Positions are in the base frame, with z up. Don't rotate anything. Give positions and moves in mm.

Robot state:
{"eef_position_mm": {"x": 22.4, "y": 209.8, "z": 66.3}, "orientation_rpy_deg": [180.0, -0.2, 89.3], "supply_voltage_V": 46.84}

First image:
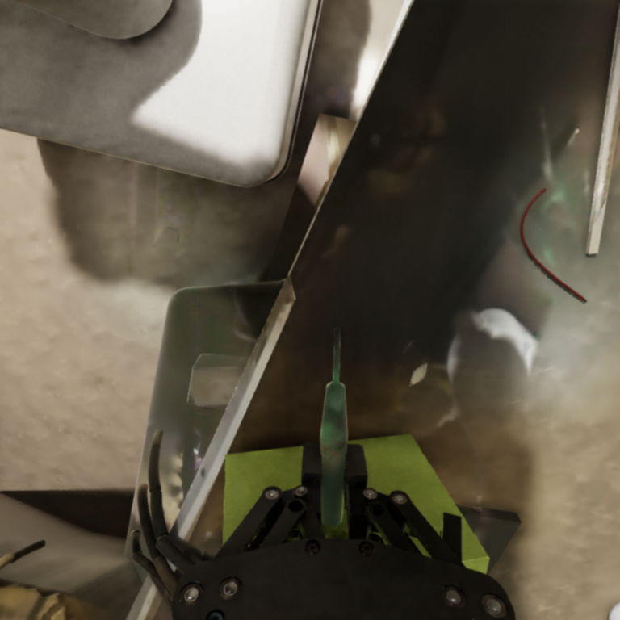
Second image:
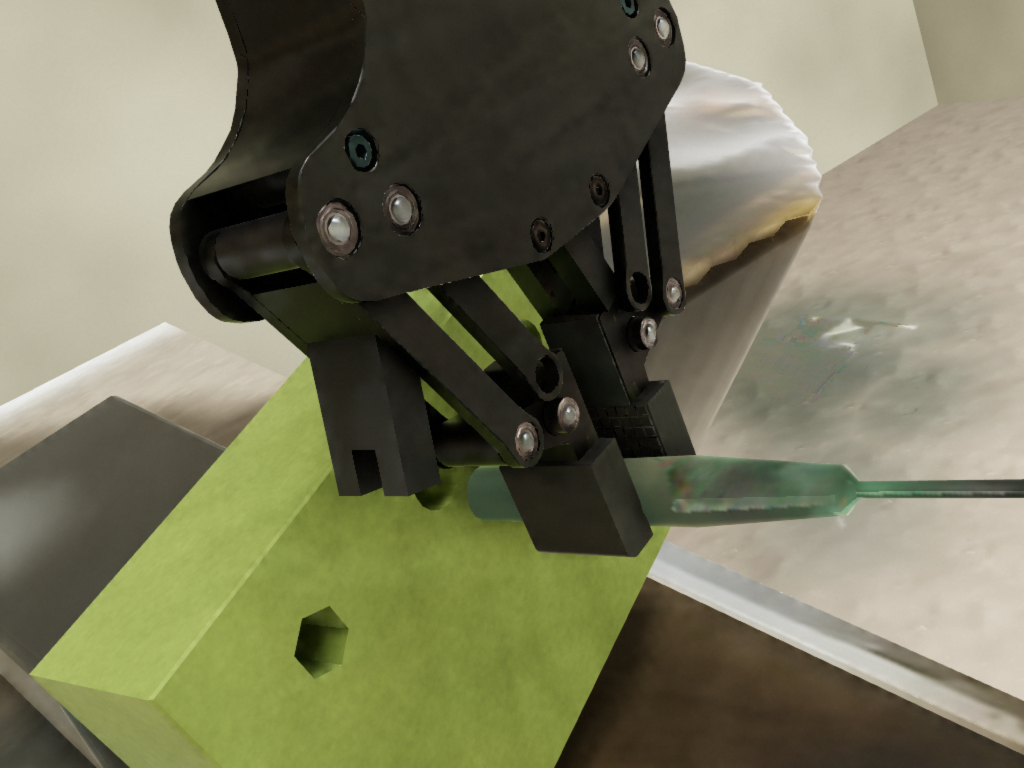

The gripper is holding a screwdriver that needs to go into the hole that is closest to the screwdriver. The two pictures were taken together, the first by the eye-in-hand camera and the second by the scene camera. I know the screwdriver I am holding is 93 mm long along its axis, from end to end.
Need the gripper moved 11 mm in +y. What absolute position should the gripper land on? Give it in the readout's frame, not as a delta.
{"x": 22.4, "y": 220.8, "z": 66.3}

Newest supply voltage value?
46.84 V
